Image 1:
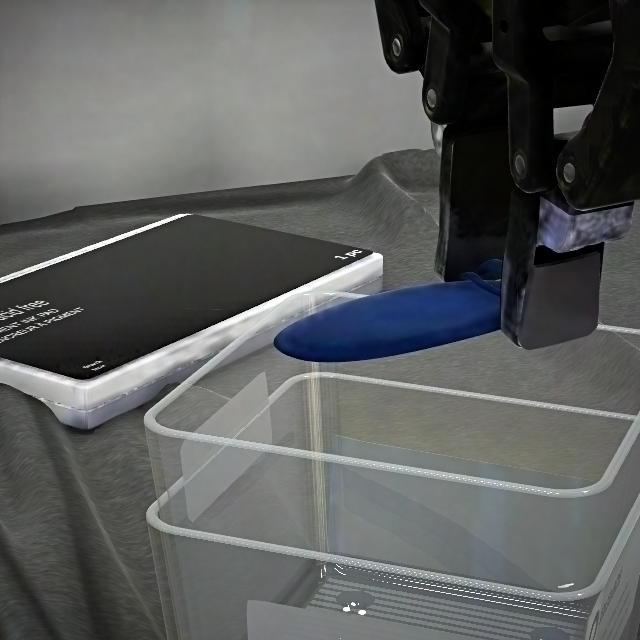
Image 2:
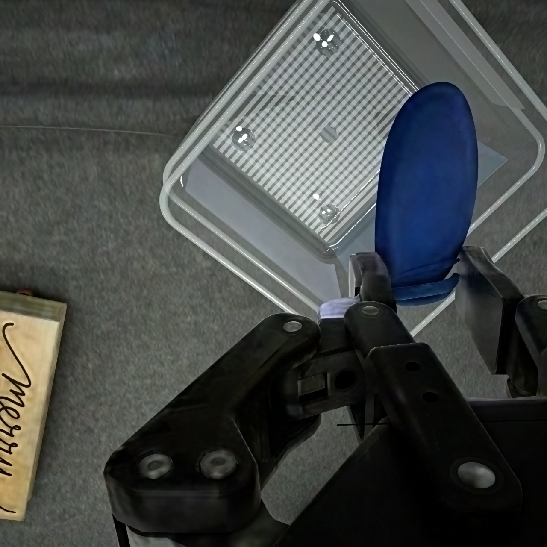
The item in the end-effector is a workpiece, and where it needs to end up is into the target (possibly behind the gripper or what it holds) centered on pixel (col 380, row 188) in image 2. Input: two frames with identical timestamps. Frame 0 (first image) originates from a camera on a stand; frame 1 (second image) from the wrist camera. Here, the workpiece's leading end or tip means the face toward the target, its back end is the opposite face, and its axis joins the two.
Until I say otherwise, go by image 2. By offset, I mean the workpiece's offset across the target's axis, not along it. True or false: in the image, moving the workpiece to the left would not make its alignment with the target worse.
True

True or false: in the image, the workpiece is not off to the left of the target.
True

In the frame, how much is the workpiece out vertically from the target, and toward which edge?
0.9 mm, toward the bottom edge

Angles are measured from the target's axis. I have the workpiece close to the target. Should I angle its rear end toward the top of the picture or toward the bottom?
Bottom

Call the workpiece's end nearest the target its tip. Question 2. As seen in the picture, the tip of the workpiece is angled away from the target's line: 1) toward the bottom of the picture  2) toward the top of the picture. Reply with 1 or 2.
1

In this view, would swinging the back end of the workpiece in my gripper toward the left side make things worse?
Yes

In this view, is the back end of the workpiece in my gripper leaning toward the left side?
Yes
